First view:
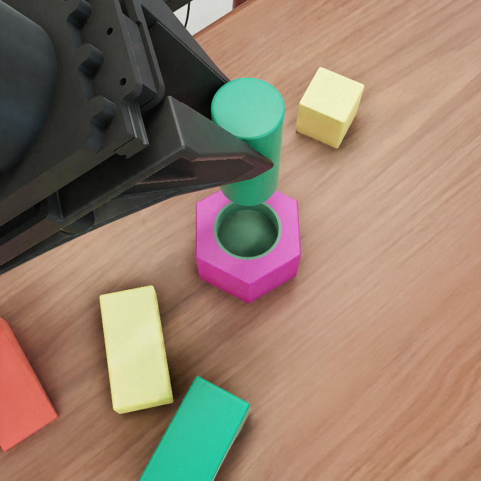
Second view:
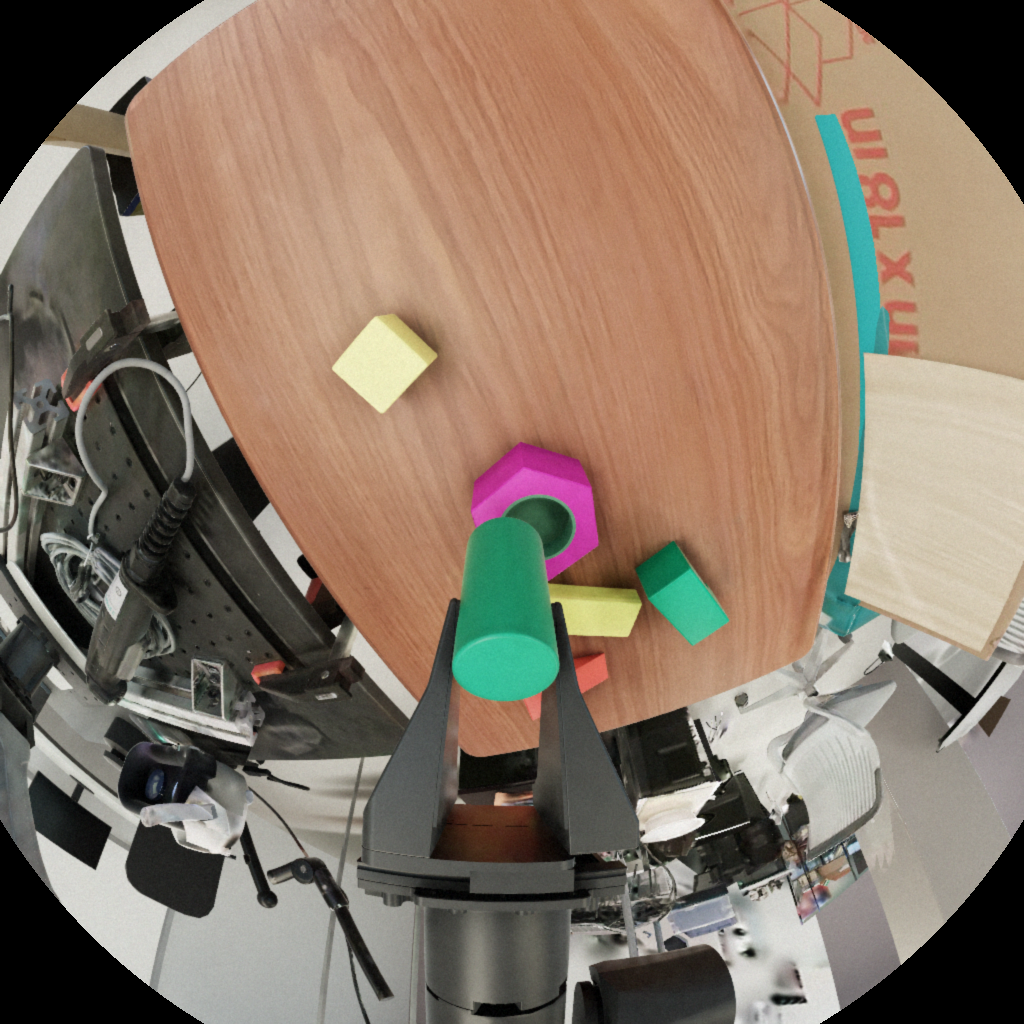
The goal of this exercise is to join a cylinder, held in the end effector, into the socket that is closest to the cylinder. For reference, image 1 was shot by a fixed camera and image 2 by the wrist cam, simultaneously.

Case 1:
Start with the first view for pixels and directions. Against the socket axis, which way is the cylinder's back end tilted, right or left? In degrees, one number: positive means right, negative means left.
+1
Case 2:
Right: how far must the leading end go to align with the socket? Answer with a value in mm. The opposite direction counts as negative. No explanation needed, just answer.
-0.2
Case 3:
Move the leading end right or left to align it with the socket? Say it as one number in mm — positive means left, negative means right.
+0.2
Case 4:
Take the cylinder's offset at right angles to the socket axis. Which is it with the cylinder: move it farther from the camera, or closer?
Move it closer to the camera, 15.8 mm.
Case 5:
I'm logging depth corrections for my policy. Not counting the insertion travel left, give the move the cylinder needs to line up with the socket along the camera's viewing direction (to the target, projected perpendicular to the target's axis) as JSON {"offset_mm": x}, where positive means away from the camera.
{"offset_mm": -15.8}
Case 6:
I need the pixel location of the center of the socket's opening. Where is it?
(247,228)
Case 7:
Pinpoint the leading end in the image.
(248,179)
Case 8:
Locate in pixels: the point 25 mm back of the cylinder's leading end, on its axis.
(249,153)
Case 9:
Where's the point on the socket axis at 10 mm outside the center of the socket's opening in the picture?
(247,220)
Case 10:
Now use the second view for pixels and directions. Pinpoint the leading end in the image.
(504,549)
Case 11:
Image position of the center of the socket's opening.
(537,529)
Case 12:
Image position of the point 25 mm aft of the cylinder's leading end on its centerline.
(505,589)
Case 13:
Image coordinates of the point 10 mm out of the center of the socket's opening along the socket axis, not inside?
(539,541)
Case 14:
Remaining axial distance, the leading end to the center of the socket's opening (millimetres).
23.5 mm
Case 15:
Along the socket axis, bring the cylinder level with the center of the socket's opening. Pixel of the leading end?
(504,519)
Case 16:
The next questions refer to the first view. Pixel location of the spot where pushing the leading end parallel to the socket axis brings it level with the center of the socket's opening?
(248,200)
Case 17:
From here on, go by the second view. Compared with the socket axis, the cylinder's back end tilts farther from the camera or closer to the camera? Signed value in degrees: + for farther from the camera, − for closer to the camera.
-1
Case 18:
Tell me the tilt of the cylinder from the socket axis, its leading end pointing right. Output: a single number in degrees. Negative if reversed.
0
